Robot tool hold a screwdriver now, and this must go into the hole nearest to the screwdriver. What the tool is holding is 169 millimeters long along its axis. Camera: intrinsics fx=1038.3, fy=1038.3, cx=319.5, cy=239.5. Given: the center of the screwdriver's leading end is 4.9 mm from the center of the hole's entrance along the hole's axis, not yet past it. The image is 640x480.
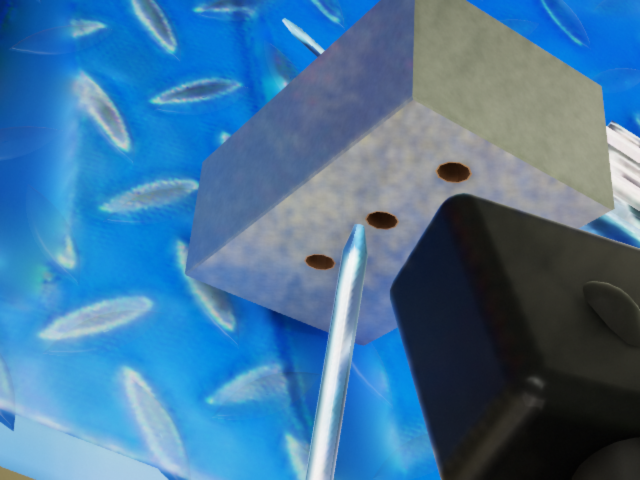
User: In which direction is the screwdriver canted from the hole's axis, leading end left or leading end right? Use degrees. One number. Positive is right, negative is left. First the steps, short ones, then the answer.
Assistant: Leading end at (359, 225)
30 mm back along its center line: (339, 356)
If it were straight, that would be at (352, 345)
The difference has a component of 13.5 px left
At about 4.73 px/mm, that's 13.5 / 4.73 = 2.9 mm
Its rear end leans asin(2.9 / 30) = 6° that way, so its leading end points right
So: 6
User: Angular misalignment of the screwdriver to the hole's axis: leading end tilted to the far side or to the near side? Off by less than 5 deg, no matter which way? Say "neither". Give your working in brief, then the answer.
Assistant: If it were straight, the screwdriver would be seen about 56° from end-on
It's seen about 72° from end-on
Its rear end leans 72 - 56 = 16° to the far side, so its leading end points to the near side
So: near side
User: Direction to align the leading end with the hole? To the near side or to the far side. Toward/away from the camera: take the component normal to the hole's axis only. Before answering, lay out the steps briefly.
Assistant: Leading end at (359, 225), hole at (382, 220)
Gap along the axis ≈ 4.9 mm
Pushed straight in, it lands at (360, 207)
Its miss has a component of 12.0 px to the near side
Scale that way ≈ 2.48 px/mm
Offset = 12.0 / 2.48 = 4.8 mm
So: far side
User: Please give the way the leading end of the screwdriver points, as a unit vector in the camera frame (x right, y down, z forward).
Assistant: [0.16, -0.94, 0.29]
